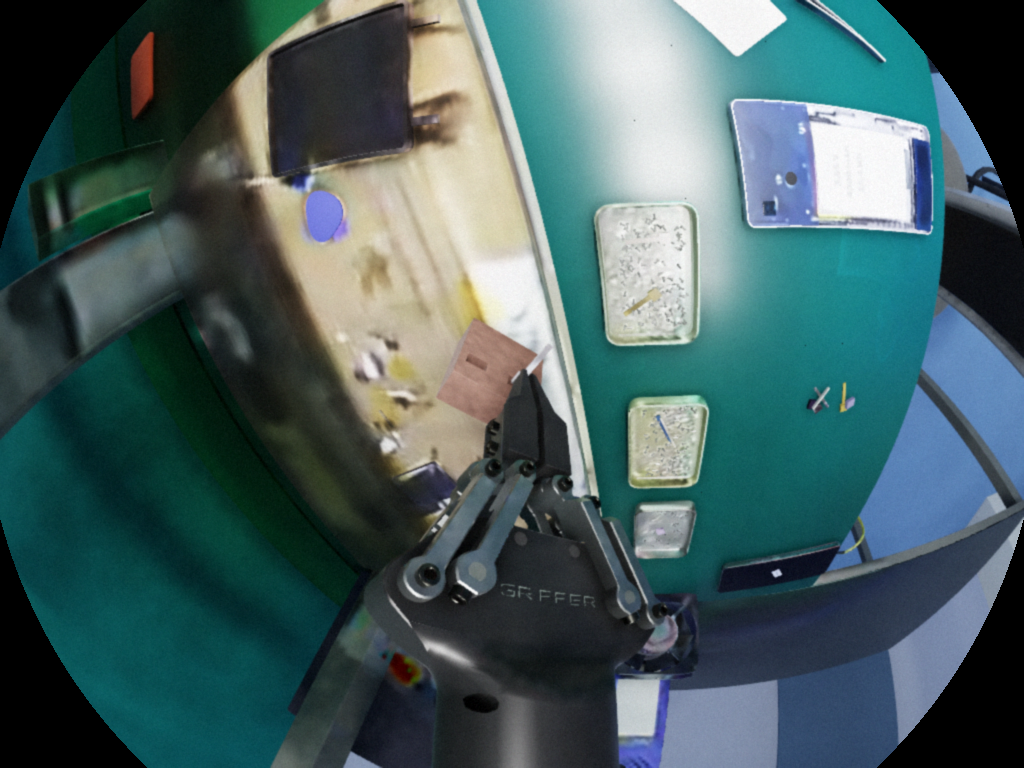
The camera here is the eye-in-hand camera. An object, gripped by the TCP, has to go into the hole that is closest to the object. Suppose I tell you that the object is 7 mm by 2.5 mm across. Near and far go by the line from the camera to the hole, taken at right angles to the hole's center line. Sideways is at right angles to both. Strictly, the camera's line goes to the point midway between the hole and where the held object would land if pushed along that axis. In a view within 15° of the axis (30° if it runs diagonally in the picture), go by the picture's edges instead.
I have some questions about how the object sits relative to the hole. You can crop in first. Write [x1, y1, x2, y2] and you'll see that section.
[460, 330, 560, 430]
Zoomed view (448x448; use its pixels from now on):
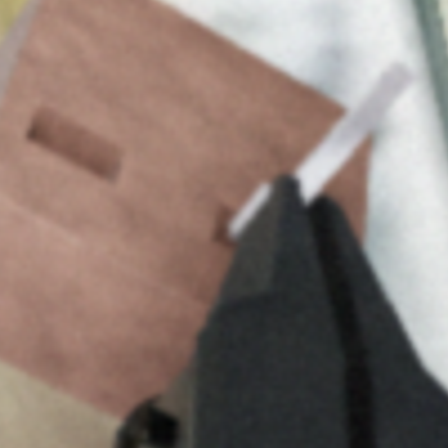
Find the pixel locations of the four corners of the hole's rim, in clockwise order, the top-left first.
[219, 202], [300, 247], [296, 285], [212, 239]
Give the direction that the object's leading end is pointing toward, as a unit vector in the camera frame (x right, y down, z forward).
[-0.54, 0.63, 0.56]
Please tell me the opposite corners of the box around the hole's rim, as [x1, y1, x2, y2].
[212, 202, 300, 285]
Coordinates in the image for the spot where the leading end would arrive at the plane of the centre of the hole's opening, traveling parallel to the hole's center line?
[239, 264]
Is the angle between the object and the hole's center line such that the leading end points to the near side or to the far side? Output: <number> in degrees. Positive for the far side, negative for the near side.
-2
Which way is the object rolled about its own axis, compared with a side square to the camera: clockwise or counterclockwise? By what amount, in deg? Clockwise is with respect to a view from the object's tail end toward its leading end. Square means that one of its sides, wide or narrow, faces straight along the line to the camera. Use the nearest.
Unclear from this view: probably between 13 deg counterclockwise and 44 deg counterclockwise. A closer look or another angle would help.
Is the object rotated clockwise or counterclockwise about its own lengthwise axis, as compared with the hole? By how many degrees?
Hard to tell from this view: probably between 1 deg counterclockwise and 31 deg counterclockwise. A closer look or another angle would help.
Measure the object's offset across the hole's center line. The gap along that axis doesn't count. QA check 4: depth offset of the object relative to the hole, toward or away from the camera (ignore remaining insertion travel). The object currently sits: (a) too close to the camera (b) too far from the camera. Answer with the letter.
a
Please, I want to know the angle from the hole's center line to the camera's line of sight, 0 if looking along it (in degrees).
55
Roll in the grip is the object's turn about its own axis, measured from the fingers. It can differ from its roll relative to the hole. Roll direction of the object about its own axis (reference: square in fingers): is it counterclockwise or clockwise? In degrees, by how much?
Can't tell exactly from this view: somewhere between 17 deg clockwise and 13 deg counterclockwise. A closer look or another angle would help.
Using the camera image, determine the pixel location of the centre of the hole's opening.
[257, 243]
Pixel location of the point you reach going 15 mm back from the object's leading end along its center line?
[334, 154]
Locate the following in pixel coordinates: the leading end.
[257, 243]
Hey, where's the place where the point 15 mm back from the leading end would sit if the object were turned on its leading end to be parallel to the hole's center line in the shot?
[332, 155]
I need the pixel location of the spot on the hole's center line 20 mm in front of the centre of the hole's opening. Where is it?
[355, 128]
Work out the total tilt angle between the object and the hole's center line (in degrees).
2
